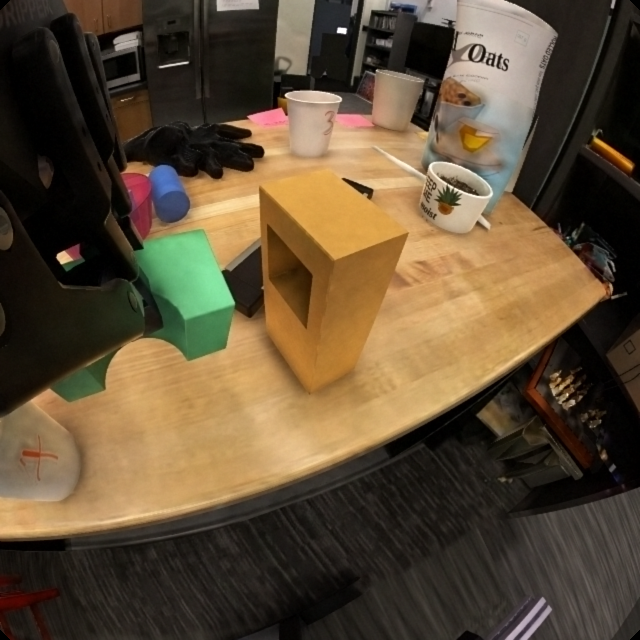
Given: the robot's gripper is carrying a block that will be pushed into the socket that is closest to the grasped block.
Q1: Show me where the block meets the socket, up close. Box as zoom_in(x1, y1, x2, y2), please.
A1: zoom_in(100, 140, 380, 420)
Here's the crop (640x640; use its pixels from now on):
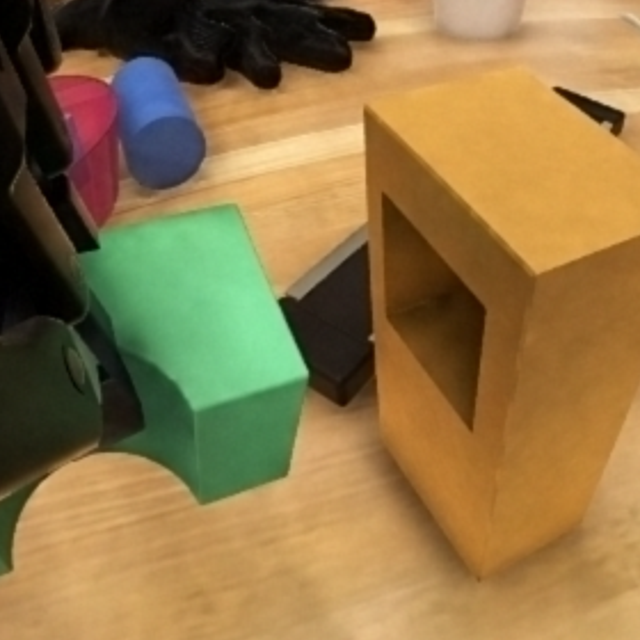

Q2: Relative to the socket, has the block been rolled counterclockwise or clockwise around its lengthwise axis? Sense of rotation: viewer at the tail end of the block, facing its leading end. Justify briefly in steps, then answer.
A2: Across its leading end, its midline runs from (231, 268) to (299, 433)
Matched to the socket, that would run from (231, 282) to (300, 420)
So it's rolled about 12° clockwise
=> clockwise

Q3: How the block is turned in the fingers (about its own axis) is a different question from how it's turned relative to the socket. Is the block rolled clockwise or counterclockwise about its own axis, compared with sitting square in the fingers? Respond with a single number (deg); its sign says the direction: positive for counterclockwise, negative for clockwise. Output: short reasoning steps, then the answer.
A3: Across its leading end, its midline runs from (231, 268) to (299, 433)
Square in the fingers, that would run from (231, 269) to (299, 431)
So it's rolled about 2° clockwise
=> -2

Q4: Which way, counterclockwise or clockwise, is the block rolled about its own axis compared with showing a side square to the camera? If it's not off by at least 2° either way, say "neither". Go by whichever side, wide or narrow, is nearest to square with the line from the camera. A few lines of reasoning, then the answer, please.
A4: Across its leading end, its midline runs from (231, 268) to (299, 433)
Square to the camera, that would run from (238, 243) to (288, 444)
So it's rolled about 32° counterclockwise
=> counterclockwise

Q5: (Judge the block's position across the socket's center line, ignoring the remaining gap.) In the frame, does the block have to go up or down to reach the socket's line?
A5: It has to go down in the frame.

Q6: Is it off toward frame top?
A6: Yes

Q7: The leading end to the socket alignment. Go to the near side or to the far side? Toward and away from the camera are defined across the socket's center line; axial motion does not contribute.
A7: far side

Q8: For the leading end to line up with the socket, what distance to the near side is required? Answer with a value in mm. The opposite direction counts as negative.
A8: -9.3

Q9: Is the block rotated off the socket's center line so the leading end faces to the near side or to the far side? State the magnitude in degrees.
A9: far side, 7°

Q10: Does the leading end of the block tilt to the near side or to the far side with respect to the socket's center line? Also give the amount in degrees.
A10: far side, 7°
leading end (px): (261, 344)
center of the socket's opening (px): (427, 313)
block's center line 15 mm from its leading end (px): (182, 366)
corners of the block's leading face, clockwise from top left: (237, 199), (311, 375), (290, 477), (228, 324)
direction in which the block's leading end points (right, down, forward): [0.81, -0.28, 0.52]
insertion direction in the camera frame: [0.82, -0.41, 0.39]
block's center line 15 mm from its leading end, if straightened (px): (185, 378)
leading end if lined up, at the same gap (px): (270, 381)
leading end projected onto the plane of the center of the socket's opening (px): (430, 275)
